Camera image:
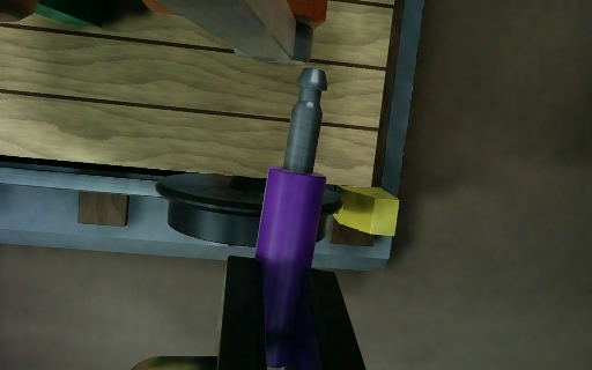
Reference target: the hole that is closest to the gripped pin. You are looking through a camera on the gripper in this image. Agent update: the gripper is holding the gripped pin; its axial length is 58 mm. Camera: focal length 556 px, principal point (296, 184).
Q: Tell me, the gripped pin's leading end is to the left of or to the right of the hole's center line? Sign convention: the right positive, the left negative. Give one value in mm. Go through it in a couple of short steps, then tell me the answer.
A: Leading end at (314, 69), hole at (271, 59)
Gap along the axis ≈ 1.2 mm
Pushed straight in, it lands at (315, 63)
Its miss has a component of 43.3 px to the right
Scale that way ≈ 5.2 px/mm
Offset = 43.3 / 5.2 = 8.3 mm
Answer: 8.3

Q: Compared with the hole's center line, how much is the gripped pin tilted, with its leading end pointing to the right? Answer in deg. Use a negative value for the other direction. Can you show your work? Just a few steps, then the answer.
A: Leading end at (314, 69)
50 mm back along its center line: (272, 319)
If it were straight, that would be at (287, 317)
The difference has a component of 14.5 px to the left
At about 4.93 px/mm, that's 14.5 / 4.93 = 2.9 mm
Its tail end leans asin(2.9 / 50) = 3° that way, so its leading end points to the right
Answer: 3
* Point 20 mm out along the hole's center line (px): (262, 161)
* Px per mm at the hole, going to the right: 5.1
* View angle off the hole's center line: 87°
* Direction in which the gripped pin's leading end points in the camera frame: [0.16, -0.98, -0.11]
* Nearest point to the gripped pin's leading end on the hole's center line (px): (271, 65)
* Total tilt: 4°
